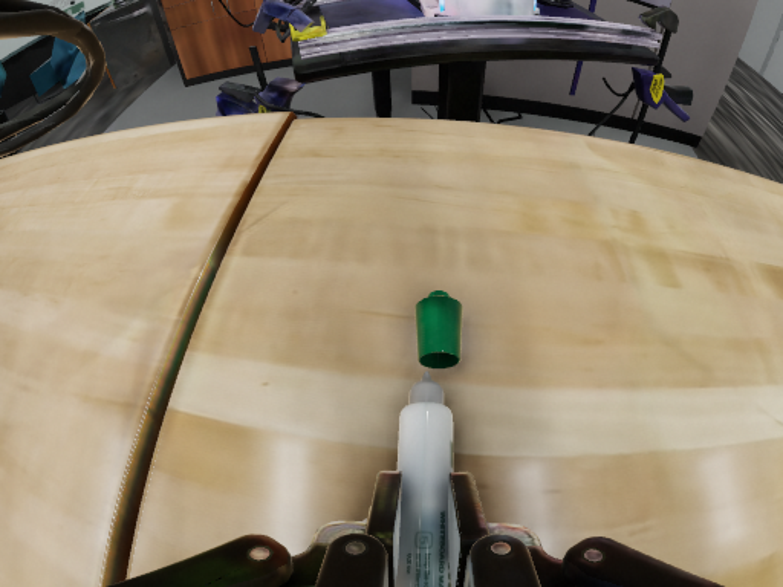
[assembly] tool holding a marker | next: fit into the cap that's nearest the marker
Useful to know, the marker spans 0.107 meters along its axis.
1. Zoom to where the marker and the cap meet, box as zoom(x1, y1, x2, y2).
zoom(310, 330, 510, 530)
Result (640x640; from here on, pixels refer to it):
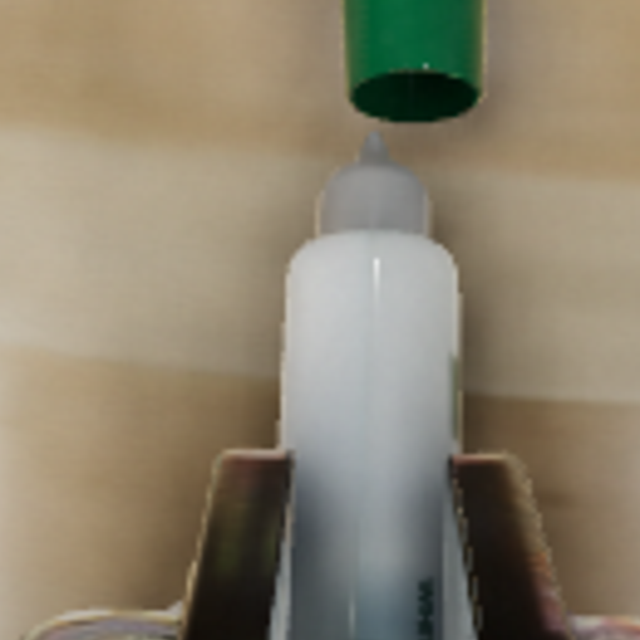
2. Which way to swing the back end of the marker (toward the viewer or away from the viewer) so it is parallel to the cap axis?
away
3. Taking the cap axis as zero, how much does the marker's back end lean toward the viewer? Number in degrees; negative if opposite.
+5
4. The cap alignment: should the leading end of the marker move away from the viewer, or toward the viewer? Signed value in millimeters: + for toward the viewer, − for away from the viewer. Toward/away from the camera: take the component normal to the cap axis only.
+2.1
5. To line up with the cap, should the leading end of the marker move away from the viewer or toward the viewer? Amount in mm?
2.1 mm toward
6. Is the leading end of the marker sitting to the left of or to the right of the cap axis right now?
left
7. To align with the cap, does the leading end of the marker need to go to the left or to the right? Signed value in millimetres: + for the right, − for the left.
+4.3
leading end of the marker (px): (374, 132)
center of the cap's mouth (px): (414, 97)
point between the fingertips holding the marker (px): (366, 536)
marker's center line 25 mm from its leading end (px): (371, 347)
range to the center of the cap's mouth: 14.2 cm
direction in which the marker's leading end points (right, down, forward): [0.05, -0.78, 0.63]
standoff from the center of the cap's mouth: 3.3 mm
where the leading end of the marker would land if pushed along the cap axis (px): (374, 105)
